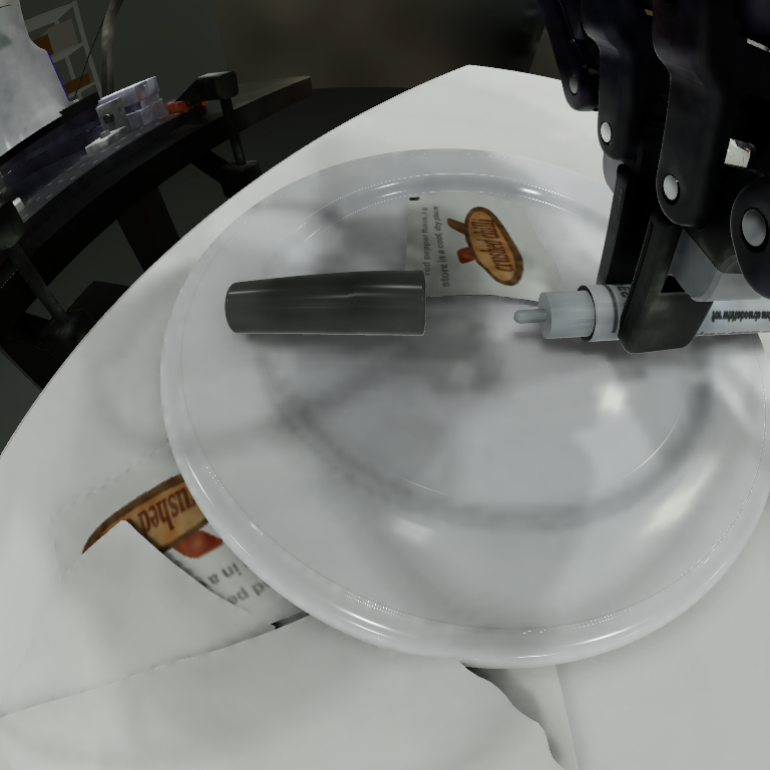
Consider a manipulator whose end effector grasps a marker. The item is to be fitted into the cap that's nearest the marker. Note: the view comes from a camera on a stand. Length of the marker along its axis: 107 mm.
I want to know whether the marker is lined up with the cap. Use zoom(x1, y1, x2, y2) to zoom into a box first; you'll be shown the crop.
zoom(320, 80, 660, 420)
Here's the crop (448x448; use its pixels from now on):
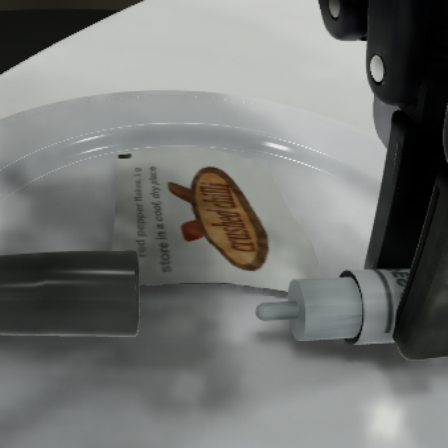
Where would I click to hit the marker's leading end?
(255, 312)
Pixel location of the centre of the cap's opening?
(137, 293)
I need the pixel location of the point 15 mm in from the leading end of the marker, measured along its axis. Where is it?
(331, 308)
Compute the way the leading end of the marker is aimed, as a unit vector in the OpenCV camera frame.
[-0.99, 0.08, 0.14]
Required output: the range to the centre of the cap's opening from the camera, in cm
8.7 cm
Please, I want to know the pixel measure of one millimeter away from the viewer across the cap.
0.3
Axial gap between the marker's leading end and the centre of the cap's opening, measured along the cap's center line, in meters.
0.0215 m
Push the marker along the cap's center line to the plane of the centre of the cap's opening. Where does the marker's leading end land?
(137, 310)
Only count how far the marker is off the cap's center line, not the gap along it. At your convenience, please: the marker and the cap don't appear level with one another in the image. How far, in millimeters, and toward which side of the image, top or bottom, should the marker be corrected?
Toward the top, 2.9 mm
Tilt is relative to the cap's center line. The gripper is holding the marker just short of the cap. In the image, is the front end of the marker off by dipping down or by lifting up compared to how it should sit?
down
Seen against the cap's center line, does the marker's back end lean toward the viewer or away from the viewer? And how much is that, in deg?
4° toward
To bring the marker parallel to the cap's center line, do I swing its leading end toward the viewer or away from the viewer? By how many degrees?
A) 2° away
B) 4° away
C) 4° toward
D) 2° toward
C
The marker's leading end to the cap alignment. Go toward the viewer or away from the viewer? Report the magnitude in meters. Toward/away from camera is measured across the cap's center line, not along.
Can't tell exactly from this view: somewhere between 0.0090 m toward and 0.0110 m away. A closer look or another angle would help.
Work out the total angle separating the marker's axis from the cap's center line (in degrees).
7
